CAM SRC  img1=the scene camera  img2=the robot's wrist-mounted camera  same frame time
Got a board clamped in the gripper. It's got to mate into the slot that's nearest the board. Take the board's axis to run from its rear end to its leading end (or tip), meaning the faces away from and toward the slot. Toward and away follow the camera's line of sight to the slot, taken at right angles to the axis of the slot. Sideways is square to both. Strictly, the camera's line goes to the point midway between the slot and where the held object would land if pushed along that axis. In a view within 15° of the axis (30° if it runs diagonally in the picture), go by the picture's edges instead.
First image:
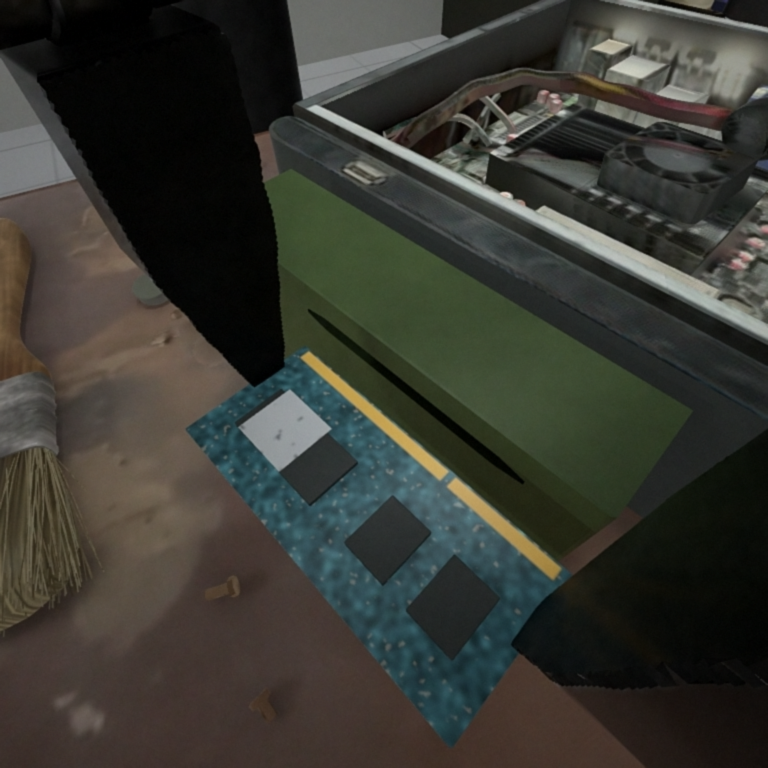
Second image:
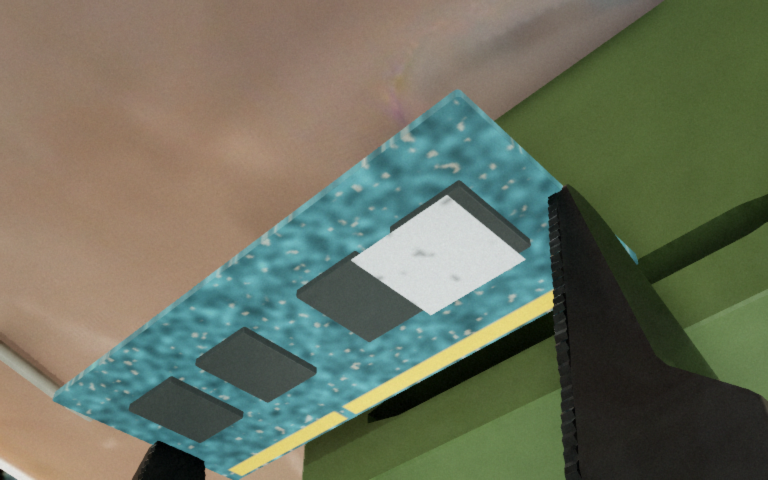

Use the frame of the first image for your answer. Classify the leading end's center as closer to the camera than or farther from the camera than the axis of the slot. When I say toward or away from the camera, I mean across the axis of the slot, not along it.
Closer

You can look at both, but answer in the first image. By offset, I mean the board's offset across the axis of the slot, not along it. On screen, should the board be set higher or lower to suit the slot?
higher

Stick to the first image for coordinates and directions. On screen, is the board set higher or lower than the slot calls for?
lower

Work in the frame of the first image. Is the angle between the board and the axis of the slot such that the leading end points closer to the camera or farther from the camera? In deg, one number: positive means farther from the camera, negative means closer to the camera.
+0.9
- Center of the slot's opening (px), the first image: [400, 384]
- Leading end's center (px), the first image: [416, 442]
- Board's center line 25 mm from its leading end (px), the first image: [315, 536]
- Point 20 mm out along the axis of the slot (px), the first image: [336, 438]
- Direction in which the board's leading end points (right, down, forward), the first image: [0.71, -0.58, 0.40]
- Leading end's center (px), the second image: [405, 386]
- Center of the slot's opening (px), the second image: [553, 320]
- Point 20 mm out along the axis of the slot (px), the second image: [456, 243]
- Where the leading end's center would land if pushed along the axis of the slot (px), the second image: [466, 424]
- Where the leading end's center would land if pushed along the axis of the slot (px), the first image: [457, 404]
